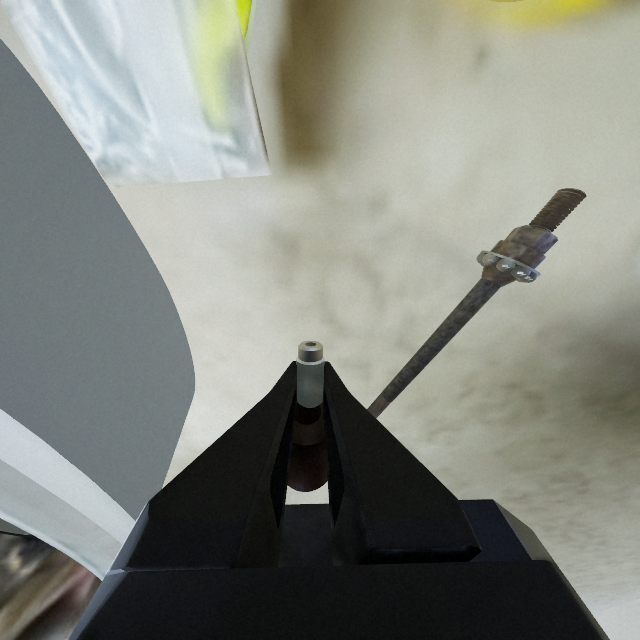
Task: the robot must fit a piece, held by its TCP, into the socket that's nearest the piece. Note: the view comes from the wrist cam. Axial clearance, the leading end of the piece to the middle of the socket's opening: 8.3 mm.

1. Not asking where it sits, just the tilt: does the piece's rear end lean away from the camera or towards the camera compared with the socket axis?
away
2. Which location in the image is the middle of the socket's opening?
x=307, y=411
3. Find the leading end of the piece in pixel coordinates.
x=310, y=401
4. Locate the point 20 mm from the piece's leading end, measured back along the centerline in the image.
x=310, y=368
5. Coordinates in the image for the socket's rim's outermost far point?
x=307, y=399
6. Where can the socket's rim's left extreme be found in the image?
x=292, y=411
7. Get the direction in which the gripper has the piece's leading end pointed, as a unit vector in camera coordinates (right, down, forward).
[-0.02, 0.97, 0.23]
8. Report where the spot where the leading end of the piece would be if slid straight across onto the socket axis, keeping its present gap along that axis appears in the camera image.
x=307, y=400
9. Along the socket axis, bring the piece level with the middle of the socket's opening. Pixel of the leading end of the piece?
x=309, y=411
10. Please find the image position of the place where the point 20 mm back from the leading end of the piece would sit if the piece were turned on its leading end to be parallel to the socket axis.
x=310, y=373
